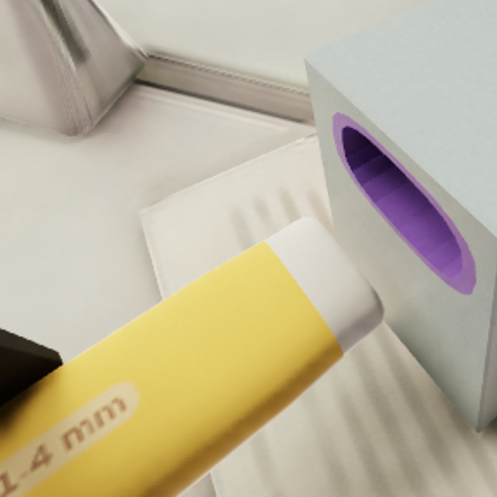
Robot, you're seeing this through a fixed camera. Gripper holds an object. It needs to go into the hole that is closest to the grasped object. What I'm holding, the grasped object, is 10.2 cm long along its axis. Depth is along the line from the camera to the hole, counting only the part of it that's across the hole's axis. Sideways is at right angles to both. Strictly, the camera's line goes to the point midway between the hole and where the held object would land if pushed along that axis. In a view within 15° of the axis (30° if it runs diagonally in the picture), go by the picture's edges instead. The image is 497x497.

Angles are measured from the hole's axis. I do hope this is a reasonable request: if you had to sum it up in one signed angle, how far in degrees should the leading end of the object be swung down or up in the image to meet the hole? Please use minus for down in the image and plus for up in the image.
-2°
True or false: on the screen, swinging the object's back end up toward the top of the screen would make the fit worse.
False
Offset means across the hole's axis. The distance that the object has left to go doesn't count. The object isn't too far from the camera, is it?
Yes, it is.
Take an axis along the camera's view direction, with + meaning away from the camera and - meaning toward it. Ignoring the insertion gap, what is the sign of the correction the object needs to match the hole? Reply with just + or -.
-
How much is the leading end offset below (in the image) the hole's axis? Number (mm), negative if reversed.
4.5
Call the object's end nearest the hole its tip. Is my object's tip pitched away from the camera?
No.
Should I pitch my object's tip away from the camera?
Yes.
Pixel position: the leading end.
[347, 263]
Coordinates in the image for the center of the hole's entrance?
[397, 199]
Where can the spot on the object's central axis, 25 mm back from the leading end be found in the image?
[218, 356]
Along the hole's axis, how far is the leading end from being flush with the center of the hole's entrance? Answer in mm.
7.6 mm
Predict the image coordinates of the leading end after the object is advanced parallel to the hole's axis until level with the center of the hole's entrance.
[381, 240]
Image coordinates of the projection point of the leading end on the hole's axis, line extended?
[358, 224]
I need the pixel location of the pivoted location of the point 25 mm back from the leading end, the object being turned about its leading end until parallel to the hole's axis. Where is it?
[215, 352]
